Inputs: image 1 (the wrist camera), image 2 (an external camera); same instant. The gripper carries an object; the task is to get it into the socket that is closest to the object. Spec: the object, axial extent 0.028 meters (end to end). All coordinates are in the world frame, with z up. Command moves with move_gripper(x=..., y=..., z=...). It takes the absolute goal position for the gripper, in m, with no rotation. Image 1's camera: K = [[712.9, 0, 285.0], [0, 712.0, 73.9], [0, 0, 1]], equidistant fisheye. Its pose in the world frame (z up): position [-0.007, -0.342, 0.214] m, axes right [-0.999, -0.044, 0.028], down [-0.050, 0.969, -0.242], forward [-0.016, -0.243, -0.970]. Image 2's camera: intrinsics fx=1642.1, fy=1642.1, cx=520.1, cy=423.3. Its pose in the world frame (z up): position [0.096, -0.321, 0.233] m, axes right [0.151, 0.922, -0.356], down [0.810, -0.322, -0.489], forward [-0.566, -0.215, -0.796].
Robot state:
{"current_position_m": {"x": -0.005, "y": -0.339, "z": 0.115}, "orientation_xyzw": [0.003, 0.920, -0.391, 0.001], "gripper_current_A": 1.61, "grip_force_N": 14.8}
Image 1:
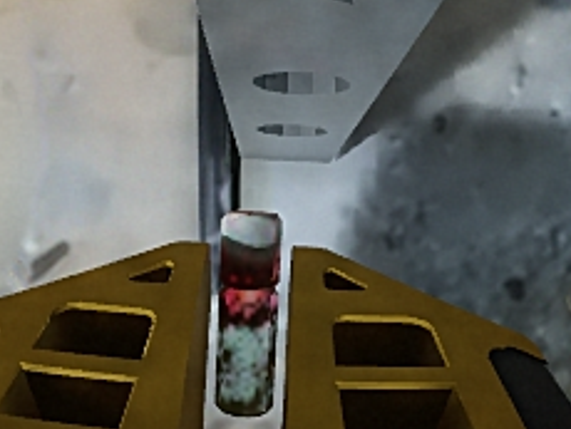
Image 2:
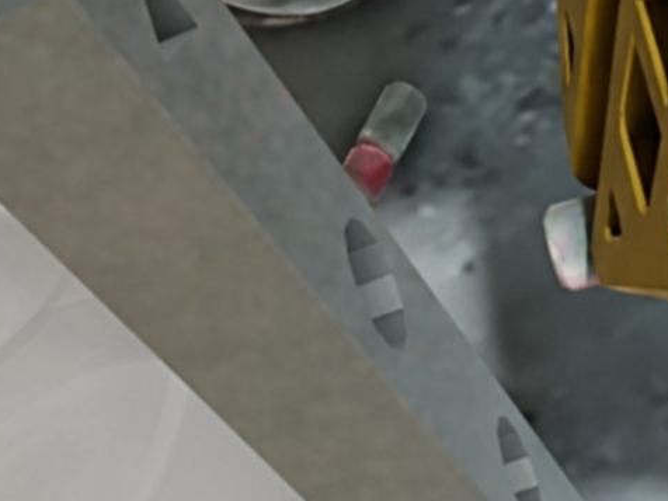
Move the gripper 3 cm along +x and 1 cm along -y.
move_gripper(x=0.025, y=-0.349, z=0.115)
